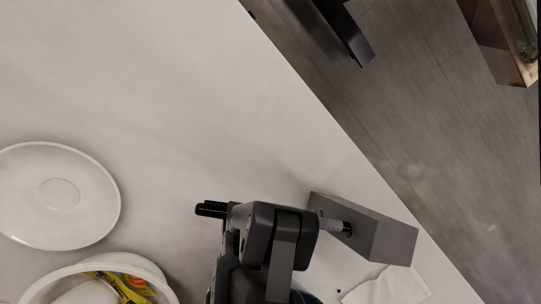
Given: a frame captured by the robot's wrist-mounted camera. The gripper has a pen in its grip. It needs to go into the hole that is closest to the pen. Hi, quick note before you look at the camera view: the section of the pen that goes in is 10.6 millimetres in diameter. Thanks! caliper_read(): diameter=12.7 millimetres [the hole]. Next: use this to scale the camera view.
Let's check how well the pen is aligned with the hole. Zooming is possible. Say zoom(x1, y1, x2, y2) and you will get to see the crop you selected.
zoom(290, 190, 390, 290)
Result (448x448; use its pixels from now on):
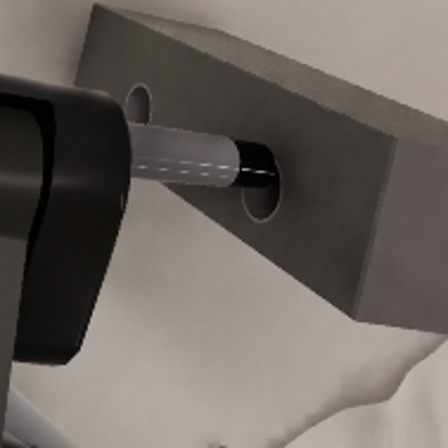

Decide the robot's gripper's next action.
Tilt the pen's tail end 2.9 degrees up in the image and 3.1 degrees farther from the camera, pivoting on its leading end. Shift the pen 4 mm down in the image and 2 mm farther from the camera. Then guide it straight in.

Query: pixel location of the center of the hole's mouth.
(261, 187)

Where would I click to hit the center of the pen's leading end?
(263, 166)

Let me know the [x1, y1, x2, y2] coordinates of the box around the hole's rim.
[243, 155, 280, 219]

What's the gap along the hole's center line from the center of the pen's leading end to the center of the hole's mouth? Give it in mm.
1 mm

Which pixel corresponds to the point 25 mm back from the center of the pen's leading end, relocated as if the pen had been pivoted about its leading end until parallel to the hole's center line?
(156, 146)

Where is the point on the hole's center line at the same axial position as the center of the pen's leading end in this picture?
(255, 186)

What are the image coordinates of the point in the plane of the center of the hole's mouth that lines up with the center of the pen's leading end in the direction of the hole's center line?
(268, 167)
